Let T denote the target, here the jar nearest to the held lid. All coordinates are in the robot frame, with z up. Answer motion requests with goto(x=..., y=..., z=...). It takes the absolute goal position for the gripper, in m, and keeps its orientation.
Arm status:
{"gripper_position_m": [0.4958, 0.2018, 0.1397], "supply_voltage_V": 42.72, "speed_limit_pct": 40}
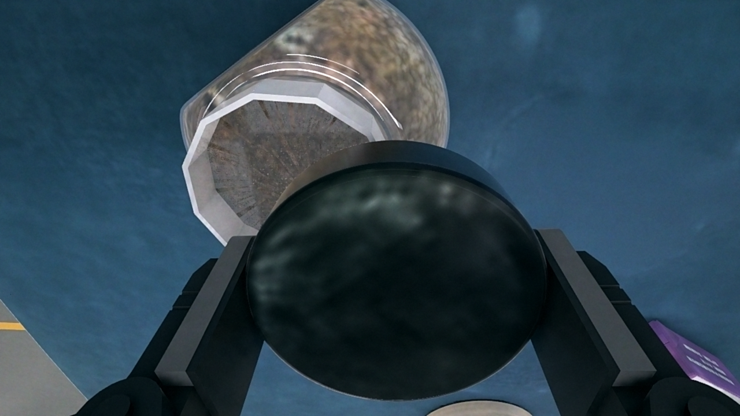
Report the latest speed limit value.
40%
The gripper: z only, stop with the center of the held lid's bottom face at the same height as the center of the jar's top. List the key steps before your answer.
Now at [0.4958, 0.2018, 0.1397]
Move by [0.0000, 0.0000, -0.0145]
x: 0.4958 + 0.0000 = 0.4958
y: 0.2018 + 0.0000 = 0.2018
z: 0.1397 - 0.0145 = 0.1252
Final answer: goto(x=0.4958, y=0.2018, z=0.1252)
